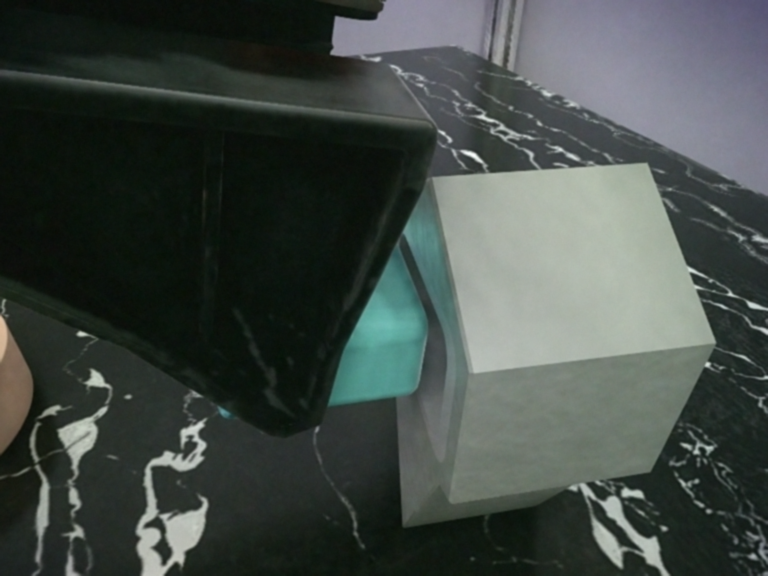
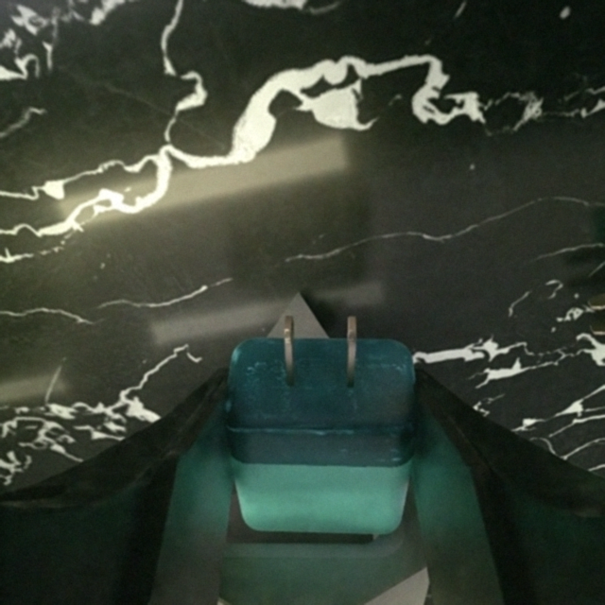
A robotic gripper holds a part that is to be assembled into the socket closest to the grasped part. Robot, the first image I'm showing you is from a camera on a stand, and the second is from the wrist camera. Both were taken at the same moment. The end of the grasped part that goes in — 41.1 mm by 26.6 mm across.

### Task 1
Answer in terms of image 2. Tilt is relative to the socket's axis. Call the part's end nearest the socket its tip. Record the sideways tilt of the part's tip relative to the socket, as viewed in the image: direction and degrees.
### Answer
Right, 2°
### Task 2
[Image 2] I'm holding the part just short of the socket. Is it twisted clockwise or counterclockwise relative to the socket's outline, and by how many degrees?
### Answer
Clockwise, 2 degrees.
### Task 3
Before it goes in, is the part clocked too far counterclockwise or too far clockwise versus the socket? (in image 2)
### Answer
clockwise
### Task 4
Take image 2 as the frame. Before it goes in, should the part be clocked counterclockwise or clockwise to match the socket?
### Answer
counterclockwise
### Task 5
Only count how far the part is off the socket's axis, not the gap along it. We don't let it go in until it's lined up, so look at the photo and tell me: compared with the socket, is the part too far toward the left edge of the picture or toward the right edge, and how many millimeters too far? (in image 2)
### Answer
Toward the right edge, 7 mm
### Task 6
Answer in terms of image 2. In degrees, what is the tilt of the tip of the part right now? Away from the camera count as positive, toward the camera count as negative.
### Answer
+3°
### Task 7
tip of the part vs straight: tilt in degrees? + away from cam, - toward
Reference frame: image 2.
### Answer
+3°
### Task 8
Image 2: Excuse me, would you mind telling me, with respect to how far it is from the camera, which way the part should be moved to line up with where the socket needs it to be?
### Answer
Farther from the camera
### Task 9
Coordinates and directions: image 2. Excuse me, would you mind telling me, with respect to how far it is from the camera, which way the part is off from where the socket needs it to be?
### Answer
Too near the camera
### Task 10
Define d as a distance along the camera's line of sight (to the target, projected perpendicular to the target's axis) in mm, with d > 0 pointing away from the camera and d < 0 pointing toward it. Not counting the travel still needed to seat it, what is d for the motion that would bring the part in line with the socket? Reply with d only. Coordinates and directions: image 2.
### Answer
1
